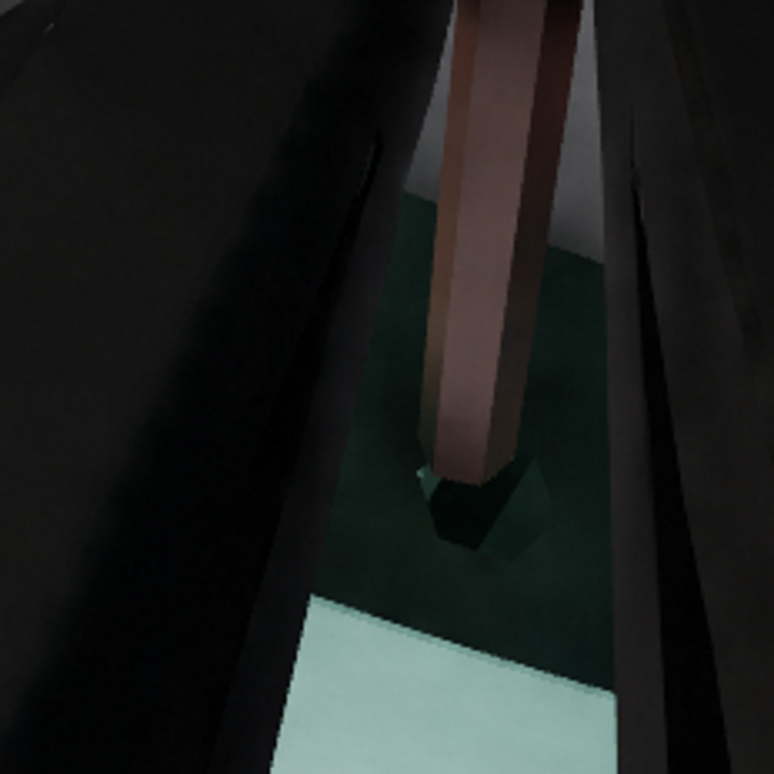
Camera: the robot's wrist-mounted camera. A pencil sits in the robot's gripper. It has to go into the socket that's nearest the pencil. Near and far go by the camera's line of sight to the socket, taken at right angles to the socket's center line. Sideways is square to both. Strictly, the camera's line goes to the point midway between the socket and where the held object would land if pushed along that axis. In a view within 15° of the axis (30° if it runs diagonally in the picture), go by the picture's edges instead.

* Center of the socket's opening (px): [488, 496]
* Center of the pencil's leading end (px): [465, 450]
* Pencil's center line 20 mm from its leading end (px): [488, 270]
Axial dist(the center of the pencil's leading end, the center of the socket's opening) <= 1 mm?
Yes
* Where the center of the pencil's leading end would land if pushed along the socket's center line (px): [462, 455]
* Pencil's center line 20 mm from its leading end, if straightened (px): [552, 292]
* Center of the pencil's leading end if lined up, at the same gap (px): [490, 492]
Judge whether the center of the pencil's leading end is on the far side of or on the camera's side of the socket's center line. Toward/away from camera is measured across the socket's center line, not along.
Far side
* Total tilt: 12.2°
